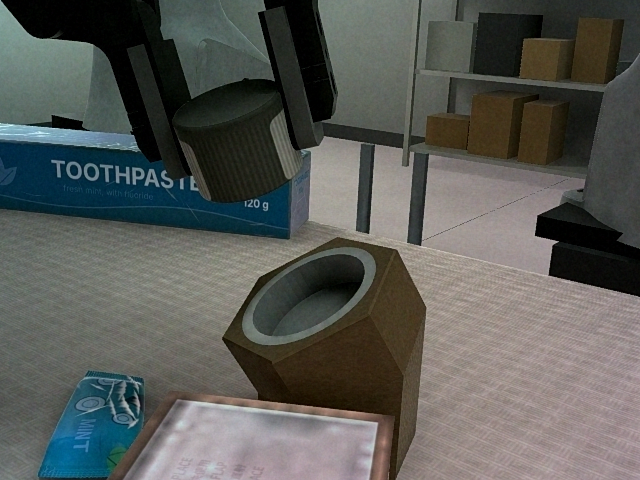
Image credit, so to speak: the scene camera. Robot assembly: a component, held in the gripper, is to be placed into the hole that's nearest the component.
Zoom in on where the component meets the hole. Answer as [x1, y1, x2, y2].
[70, 90, 450, 470]
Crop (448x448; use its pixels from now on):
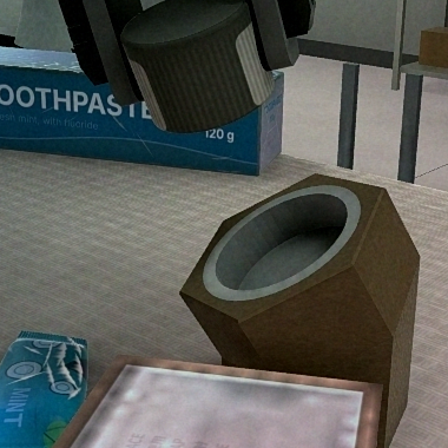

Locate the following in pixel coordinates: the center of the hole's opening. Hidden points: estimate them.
[280, 239]

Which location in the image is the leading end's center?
[214, 101]

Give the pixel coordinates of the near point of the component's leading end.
[227, 126]

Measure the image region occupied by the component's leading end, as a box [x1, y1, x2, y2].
[153, 70, 275, 135]

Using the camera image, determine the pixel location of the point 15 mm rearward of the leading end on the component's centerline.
[194, 45]

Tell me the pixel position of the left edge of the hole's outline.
[216, 277]

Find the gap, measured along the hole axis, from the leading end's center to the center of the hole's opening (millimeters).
33.6

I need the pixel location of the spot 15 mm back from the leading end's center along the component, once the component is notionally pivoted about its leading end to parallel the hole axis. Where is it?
[183, 47]

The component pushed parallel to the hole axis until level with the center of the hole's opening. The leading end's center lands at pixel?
[277, 209]

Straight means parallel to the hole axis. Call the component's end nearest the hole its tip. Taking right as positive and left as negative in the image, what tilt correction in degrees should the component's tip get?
9.8°

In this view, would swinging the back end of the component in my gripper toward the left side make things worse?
No

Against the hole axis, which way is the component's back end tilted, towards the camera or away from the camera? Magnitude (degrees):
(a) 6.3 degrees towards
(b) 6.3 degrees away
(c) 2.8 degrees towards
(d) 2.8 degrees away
a

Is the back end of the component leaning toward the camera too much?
Yes

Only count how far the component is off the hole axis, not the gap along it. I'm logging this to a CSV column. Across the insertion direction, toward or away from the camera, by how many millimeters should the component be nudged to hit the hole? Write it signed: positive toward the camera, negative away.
14.8

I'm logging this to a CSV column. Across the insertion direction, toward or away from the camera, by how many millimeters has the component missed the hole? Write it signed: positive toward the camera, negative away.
-14.8
